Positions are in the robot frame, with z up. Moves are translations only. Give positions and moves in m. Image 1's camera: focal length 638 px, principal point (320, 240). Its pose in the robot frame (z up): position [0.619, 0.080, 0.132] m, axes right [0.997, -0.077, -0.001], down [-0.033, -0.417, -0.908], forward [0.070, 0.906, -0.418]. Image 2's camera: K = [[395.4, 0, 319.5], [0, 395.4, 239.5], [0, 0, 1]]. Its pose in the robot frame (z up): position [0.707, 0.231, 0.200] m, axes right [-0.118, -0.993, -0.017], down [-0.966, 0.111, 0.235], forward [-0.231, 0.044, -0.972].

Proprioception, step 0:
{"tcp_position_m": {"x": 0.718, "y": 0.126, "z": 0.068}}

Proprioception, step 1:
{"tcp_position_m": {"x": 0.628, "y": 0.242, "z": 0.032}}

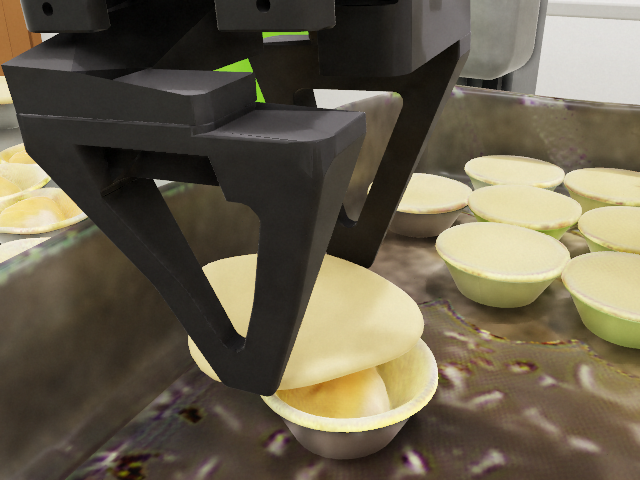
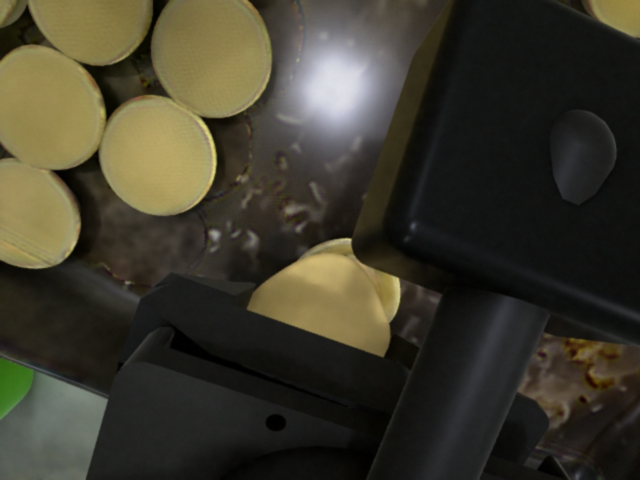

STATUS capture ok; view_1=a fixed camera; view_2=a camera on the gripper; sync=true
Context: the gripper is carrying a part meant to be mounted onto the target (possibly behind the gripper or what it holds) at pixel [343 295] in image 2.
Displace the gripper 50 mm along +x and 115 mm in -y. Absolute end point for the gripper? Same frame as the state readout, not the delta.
{"x": 0.678, "y": 0.127, "z": 0.032}

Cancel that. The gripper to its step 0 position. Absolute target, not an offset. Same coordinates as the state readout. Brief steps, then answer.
Now at {"x": 0.628, "y": 0.242, "z": 0.032}
Move by {"x": 0.090, "y": -0.116, "z": 0.036}
x: 0.628 + 0.090 = 0.718
y: 0.242 - 0.116 = 0.126
z: 0.032 + 0.036 = 0.068
Answer: {"x": 0.718, "y": 0.126, "z": 0.068}

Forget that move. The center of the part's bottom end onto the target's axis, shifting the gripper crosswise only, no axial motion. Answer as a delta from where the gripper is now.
{"x": 0.010, "y": -0.012, "z": 0.000}
